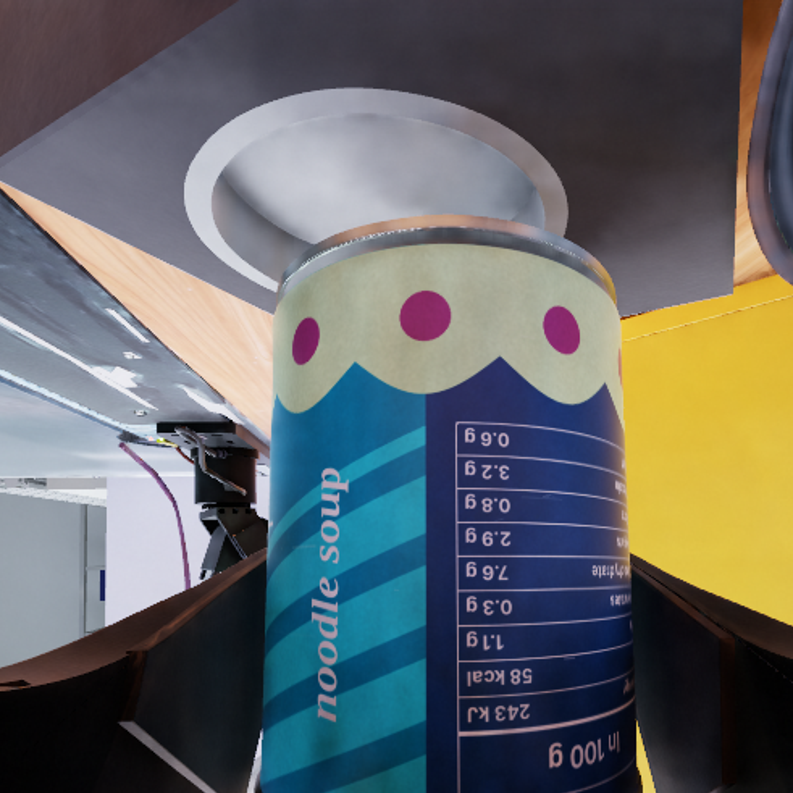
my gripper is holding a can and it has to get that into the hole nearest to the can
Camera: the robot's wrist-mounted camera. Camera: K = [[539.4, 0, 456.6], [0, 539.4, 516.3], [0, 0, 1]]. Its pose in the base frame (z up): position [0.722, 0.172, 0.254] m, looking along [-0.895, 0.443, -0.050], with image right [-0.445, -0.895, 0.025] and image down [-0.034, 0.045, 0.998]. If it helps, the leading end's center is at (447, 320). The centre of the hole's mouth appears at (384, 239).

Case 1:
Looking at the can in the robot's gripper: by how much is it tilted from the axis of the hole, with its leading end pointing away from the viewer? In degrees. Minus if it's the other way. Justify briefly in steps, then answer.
If it were straight, the can would be seen about 67° from end-on
It's seen about 64° from end-on
Its rear end leans 67 - 64 = 3° toward the viewer, so its leading end points away from the viewer
Answer: 3
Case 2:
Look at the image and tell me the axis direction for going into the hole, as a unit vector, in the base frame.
[0.00, 0.00, -1.00]
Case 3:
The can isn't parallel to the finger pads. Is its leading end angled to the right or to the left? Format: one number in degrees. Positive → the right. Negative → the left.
1
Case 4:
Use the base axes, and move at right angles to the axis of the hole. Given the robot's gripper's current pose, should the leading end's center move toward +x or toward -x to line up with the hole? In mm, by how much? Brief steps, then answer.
Move to the right ≈ -16.0 mm, along [-0.50, -0.86, 0.00]
Move away from the viewer ≈ 7.2 mm, along [-0.86, 0.50, 0.00]
x: -16.0 × -0.5 + 7.2 × -0.86 = 1.8 mm
Answer: +x, 1.8 mm
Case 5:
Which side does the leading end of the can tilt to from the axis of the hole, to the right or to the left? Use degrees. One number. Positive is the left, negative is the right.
-1
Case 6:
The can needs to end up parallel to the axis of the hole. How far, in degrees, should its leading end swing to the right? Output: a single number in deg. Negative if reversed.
-1
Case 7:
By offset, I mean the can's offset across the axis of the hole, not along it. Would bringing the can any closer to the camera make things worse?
Yes
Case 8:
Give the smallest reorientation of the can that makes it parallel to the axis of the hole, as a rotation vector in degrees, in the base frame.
[0, -3, 0]
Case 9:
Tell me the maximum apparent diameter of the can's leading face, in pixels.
339 px
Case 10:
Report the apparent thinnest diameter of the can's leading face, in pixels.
166 px
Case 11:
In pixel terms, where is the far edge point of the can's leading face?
(440, 378)
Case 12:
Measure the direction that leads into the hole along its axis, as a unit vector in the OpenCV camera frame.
[-0.02, -1.00, 0.05]
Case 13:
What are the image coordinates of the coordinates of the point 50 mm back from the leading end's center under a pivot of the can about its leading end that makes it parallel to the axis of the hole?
(451, 513)
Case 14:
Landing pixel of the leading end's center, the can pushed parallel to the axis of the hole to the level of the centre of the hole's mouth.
(444, 224)
